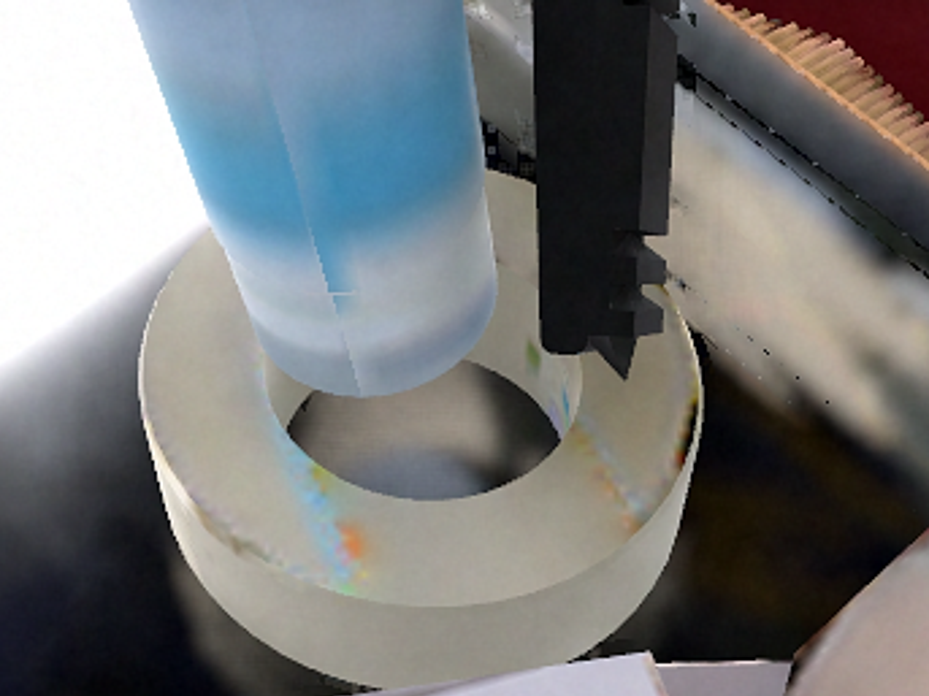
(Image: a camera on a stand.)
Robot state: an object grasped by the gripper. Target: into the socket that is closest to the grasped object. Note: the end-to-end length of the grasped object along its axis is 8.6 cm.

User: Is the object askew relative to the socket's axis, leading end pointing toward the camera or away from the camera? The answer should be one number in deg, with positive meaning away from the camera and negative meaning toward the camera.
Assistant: 2.4

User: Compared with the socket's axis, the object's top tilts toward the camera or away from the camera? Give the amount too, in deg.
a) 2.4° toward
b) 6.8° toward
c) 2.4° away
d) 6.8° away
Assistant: a

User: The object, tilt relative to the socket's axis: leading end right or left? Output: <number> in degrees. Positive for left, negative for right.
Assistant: -6.6

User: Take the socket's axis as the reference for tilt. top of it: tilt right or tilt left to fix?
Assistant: right

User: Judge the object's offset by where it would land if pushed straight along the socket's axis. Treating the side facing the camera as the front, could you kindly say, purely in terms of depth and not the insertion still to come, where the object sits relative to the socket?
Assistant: Behind it

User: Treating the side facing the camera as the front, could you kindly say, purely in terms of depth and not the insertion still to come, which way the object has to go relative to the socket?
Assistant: Toward the front

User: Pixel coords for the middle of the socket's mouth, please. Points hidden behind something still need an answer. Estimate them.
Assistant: (423, 367)

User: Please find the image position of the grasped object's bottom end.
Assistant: (374, 293)

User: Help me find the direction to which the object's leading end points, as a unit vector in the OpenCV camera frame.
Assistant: [0.05, 0.41, 0.91]

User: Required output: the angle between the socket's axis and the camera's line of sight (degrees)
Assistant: 36.1°

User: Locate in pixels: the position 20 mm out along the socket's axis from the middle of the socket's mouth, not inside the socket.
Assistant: (421, 210)

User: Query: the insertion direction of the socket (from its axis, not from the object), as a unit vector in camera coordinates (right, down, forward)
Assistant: [-0.06, 0.45, 0.89]

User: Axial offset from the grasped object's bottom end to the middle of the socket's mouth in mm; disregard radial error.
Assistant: 3 mm

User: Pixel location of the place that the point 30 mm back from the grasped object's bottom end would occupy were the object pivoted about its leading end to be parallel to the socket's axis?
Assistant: (359, 23)

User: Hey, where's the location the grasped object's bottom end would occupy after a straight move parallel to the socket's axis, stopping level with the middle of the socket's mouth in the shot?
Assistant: (375, 313)
